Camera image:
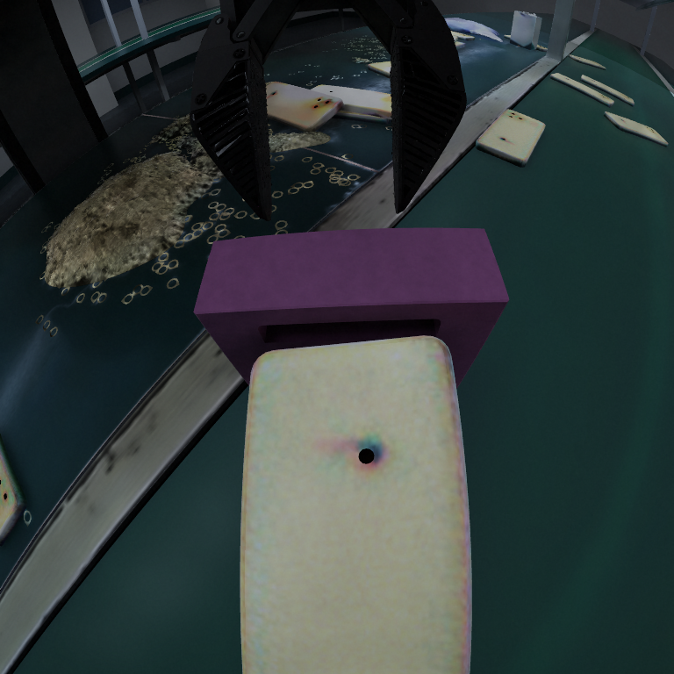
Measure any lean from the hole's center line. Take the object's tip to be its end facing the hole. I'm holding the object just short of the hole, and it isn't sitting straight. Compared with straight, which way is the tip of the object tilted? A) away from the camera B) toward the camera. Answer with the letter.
B

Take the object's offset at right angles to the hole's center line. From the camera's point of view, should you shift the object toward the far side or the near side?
The far side

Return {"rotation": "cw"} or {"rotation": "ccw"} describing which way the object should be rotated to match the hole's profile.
{"rotation": "cw"}

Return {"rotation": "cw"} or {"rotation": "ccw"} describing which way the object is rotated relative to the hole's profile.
{"rotation": "ccw"}

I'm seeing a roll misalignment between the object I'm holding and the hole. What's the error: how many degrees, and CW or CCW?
7° CCW
